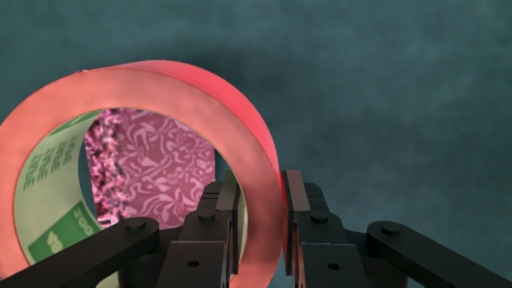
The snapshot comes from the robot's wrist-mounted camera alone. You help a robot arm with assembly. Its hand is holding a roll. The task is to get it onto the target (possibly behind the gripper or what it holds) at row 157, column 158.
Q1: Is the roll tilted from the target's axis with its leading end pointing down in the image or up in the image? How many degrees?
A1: Down, 4°
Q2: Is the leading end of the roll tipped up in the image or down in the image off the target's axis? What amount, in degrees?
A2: Down, 4°
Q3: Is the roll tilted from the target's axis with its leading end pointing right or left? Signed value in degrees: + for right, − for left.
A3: -1
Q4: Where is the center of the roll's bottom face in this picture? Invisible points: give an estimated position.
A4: (164, 176)
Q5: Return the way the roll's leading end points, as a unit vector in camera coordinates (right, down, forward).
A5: [0.02, -0.24, 0.97]
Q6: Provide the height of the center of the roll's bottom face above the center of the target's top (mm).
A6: 30 mm
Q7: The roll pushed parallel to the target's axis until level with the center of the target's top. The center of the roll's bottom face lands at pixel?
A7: (178, 153)
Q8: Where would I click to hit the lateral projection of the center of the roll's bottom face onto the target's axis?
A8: (141, 180)
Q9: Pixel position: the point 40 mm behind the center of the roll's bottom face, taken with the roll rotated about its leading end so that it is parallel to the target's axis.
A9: (137, 221)
